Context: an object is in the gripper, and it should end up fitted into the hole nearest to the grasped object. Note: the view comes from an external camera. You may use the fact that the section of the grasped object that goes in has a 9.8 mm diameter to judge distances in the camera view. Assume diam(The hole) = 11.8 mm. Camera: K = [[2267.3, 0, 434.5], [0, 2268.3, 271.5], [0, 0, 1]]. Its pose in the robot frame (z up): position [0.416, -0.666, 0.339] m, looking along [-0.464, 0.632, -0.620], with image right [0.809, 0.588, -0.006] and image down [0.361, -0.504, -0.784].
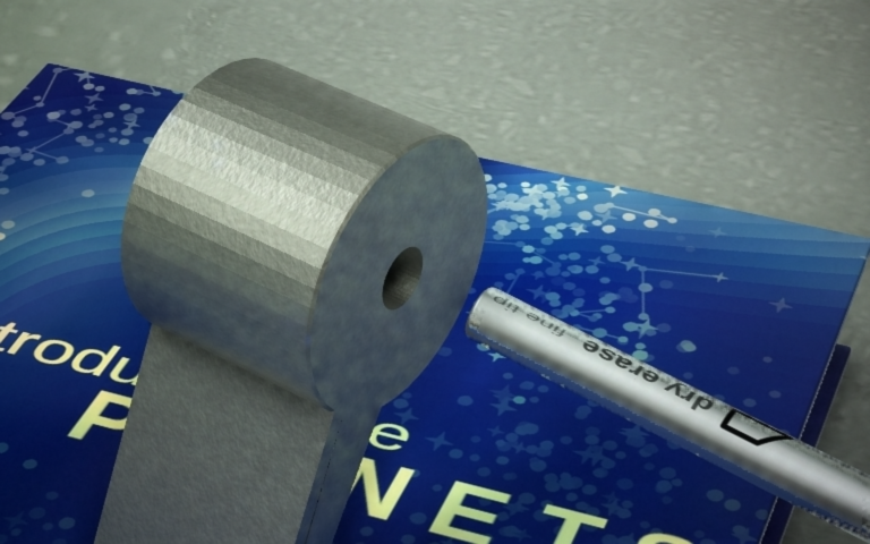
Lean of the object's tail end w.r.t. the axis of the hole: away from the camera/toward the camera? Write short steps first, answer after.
If it were straight, the object would be seen about 64° from end-on
It's seen about 72° from end-on
Its tail end leans 72 - 64 = 8° away from the camera, so its leading end points toward the camera
Answer: away
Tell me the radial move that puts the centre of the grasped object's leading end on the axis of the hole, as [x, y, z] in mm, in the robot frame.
[0.0, -0.6, 0.3]
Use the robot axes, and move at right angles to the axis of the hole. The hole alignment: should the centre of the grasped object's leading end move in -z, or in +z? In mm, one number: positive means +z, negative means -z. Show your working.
Move down in the image ≈ 0.2 mm, along [0.00, -0.71, -0.71]
Move away from the camera ≈ -0.7 mm, along [0.00, 0.71, -0.71]
z: 0.2 × -0.71 + -0.7 × -0.71 = 0.4 mm
Answer: 0.4
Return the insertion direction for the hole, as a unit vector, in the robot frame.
[-1.00, 0.00, 0.00]
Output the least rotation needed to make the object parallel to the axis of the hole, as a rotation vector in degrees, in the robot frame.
[0, -8, -4]
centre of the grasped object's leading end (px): [478, 311]
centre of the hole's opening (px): [402, 278]
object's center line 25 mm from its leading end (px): [605, 375]
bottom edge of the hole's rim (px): [388, 309]
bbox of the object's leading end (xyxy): [463, 285, 493, 337]
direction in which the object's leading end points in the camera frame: [-0.84, -0.42, 0.33]
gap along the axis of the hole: 15.6 mm
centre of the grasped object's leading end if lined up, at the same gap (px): [476, 311]
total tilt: 9°
